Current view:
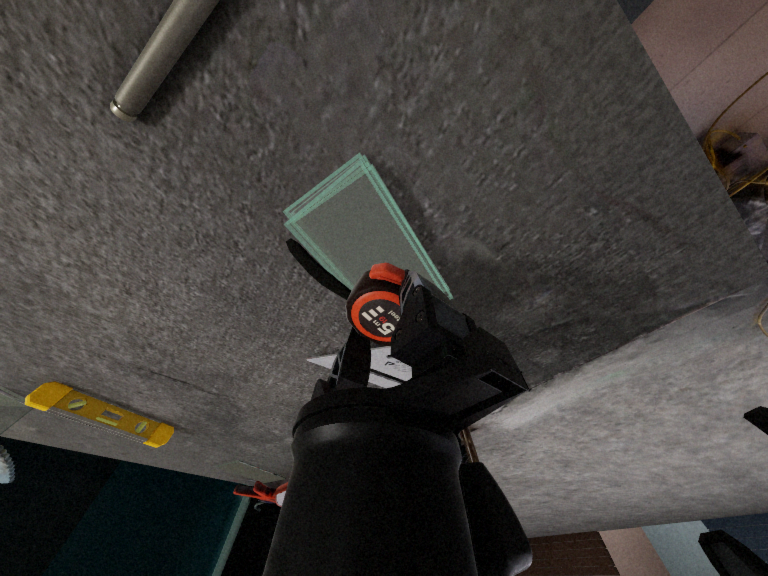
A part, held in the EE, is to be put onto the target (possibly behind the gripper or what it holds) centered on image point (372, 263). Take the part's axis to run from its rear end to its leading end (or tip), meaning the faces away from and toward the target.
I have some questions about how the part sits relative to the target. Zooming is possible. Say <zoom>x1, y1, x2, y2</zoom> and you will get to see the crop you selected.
<zoom>120, 10, 480, 370</zoom>
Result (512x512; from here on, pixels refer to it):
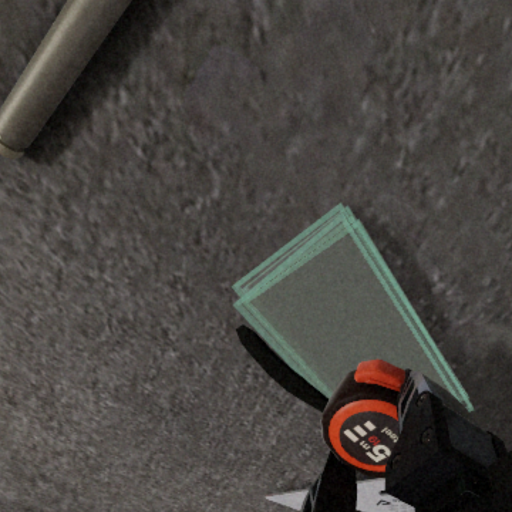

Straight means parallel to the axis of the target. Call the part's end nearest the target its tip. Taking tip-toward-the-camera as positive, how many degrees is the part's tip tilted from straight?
-2 degrees

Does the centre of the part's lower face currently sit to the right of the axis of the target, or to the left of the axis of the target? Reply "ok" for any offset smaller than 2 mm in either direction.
left

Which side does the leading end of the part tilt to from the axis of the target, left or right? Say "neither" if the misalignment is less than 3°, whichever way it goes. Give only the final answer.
right

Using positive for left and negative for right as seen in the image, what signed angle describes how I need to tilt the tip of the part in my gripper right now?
7°

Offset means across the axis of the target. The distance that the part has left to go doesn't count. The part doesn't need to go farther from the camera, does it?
No, it doesn't.

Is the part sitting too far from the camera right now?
Yes

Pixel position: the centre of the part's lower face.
[335, 387]

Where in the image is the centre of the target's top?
[359, 360]

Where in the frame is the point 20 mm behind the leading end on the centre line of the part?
[326, 405]

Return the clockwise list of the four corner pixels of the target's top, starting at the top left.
[228, 301], [343, 212], [466, 409], [369, 451]

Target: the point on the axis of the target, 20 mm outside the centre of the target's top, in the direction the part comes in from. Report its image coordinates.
[356, 377]

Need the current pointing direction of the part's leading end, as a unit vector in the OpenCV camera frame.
[0.15, -0.54, 0.83]

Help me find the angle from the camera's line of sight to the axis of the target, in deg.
31

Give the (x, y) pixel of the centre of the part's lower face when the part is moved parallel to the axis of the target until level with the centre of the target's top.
[339, 368]

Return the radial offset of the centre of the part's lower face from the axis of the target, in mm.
15
